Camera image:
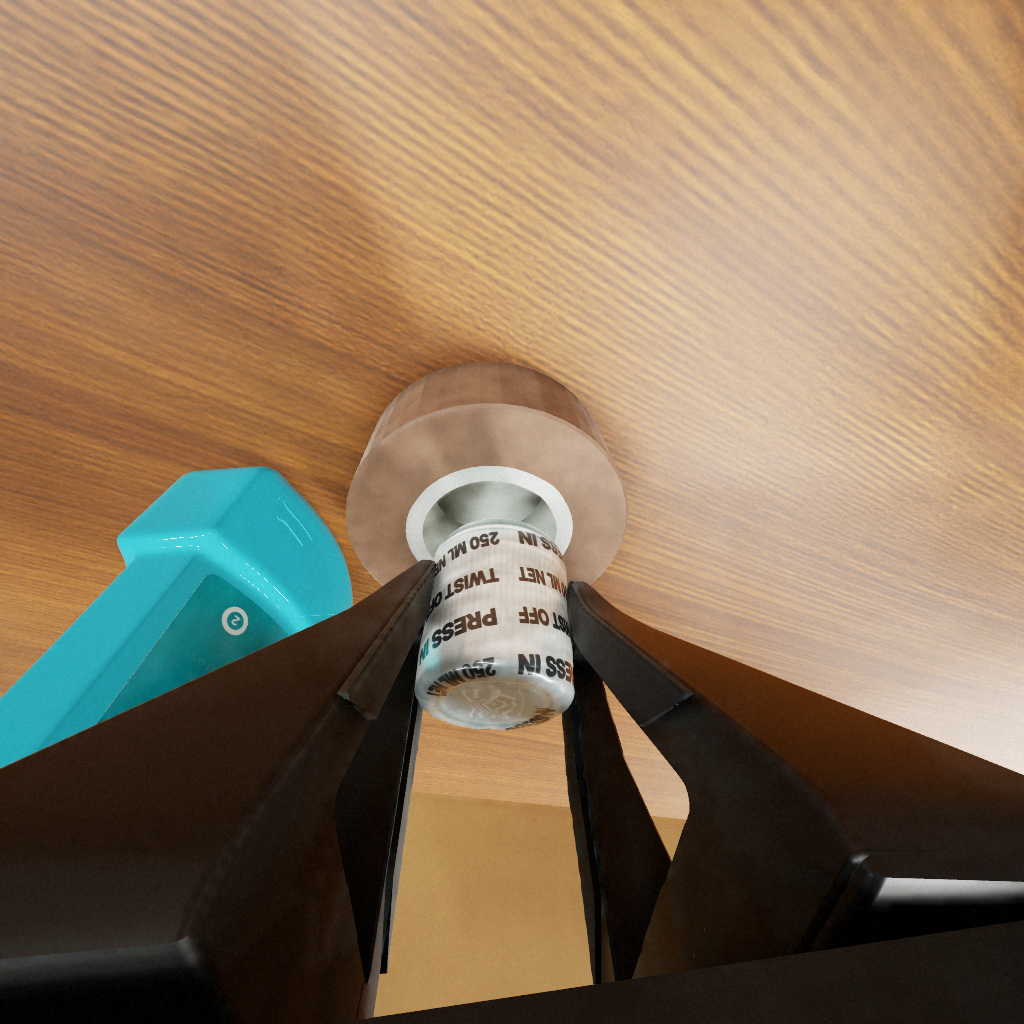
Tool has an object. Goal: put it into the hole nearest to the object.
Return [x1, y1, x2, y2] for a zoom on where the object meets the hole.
[380, 450, 710, 780]
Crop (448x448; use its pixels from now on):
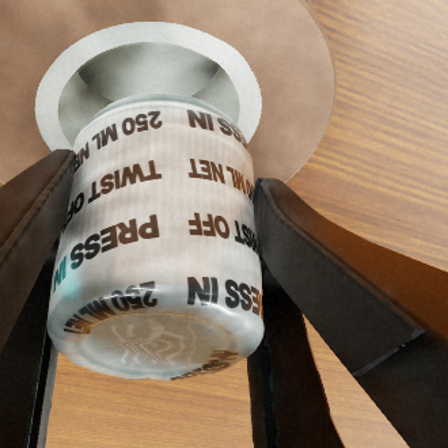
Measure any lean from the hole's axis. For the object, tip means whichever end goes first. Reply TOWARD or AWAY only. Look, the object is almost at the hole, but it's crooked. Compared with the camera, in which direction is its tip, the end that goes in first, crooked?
TOWARD
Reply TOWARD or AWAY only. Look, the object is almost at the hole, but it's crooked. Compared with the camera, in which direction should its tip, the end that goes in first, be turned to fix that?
AWAY
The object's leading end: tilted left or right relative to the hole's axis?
Right
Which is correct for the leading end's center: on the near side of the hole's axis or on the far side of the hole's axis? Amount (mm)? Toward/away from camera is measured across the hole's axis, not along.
Far side, 5.3 mm
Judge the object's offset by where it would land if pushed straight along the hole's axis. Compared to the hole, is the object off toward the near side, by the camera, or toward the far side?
Toward the far side, 5.3 mm.
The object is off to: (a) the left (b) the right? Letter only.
b
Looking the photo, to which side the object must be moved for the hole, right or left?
Left
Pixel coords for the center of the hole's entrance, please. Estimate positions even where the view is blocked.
[149, 116]
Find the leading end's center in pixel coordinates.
[161, 147]
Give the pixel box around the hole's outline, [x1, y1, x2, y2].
[57, 42, 239, 177]
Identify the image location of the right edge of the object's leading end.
[244, 147]
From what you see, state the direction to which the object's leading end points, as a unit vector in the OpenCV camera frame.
[0.00, -0.70, 0.72]
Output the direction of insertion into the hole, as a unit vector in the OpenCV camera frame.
[-0.06, -0.62, 0.78]
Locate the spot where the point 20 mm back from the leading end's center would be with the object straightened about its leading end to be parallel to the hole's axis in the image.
[165, 235]
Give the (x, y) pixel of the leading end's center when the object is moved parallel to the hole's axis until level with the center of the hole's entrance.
[161, 136]
